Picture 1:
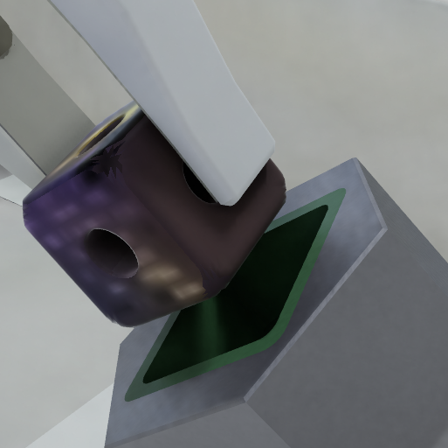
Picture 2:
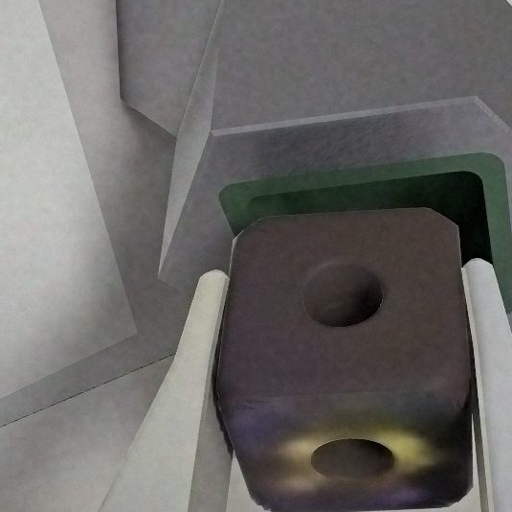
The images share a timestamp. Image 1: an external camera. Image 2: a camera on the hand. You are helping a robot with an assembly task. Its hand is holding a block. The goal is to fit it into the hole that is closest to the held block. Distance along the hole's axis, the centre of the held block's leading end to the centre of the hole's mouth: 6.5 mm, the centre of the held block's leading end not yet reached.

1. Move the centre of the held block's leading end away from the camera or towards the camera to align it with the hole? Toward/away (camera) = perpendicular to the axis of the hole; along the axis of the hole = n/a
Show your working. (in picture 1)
Picture 1: leading end at (210, 263), hole at (236, 292)
Picture 2: leading end at (354, 275), hole at (379, 255)
Let g be the gap along the axis, d the offset away from picture 1's camera, and s the offset to the right in picture 1
s ≈ 0.3 mm
In picture 1 it looks 8.0 mm out along the axis: 0.94 g + 0.35 d = 8.0
In picture 2 it looks -4.1 mm across the axis (right is positive): -0.82 d + 0.58 s = -4.1
Solving: g = 6.6 mm, d = 5.2 mm
Final answer: towards

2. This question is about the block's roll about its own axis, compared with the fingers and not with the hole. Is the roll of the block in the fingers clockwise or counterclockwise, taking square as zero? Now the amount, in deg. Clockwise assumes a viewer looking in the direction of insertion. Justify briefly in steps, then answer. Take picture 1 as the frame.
Across its leading end, its midline runs from (169, 319) to (246, 213)
Square in the fingers, that would run from (168, 319) to (247, 212)
So it's rolled about 1° counterclockwise
Final answer: 1 deg counterclockwise

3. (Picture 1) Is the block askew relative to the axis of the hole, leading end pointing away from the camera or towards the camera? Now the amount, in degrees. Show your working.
If it were straight, the block would be seen about 71° from end-on
It's seen about 74° from end-on
Its back end leans 74 - 71 = 3° away from the camera, so its leading end points towards the camera
Final answer: 3 deg towards

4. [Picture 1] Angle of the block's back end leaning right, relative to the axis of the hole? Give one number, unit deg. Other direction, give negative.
3

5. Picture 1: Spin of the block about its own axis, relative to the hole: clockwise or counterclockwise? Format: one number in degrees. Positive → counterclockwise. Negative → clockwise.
-5
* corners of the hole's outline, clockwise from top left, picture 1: (209, 259), (332, 200), (270, 335), (137, 387)
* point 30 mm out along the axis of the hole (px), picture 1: (135, 187)
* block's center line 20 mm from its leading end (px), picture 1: (147, 189)
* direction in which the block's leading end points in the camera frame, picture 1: [0.62, 0.76, 0.21]
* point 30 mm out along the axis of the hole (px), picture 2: (383, 412)
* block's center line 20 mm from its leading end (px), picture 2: (353, 377)
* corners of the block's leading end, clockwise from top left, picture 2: (235, 211), (454, 198), (458, 331), (269, 341)
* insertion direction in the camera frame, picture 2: [-0.02, -0.79, 0.62]
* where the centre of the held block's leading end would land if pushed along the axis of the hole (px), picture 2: (354, 244)
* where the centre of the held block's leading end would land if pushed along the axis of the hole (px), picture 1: (231, 285)
